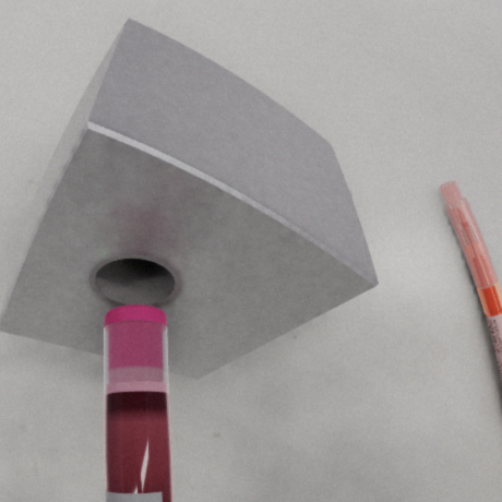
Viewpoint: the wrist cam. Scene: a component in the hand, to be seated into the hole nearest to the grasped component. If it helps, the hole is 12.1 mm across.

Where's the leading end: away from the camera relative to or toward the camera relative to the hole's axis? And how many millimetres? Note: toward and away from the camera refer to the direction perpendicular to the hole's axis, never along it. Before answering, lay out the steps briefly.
Leading end at (135, 312), hole at (134, 283)
Gap along the axis ≈ 2.6 mm
Pushed straight in, it lands at (136, 299)
Its miss has a component of 15.6 px away from the camera
Scale that way ≈ 3.59 px/mm
Offset = 15.6 / 3.59 = 4.3 mm
Answer: 4.3 mm away
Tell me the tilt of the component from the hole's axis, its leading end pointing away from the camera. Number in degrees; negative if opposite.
-14
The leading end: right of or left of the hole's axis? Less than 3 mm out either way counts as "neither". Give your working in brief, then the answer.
Leading end at (135, 312), hole at (134, 283)
Gap along the axis ≈ 2.6 mm
Pushed straight in, it lands at (136, 299)
Its miss has a component of 3.0 px right
Scale that way ≈ 6.46 px/mm
Offset = 3.0 / 6.46 = 0.5 mm
Answer: neither
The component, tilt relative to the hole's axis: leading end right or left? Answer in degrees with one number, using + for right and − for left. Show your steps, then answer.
Leading end at (135, 312)
20 mm back along its center line: (137, 442)
If it were straight, that would be at (127, 438)
The difference has a component of 10.8 px right
At about 6.92 px/mm, that's 10.8 / 6.92 = 1.6 mm
Its back end leans asin(1.6 / 20) = 5° that way, so its leading end points left
Answer: -5
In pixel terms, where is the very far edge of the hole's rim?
(133, 304)
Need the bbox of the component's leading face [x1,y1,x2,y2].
[104, 302, 166, 321]
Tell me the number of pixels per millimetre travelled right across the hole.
6.7
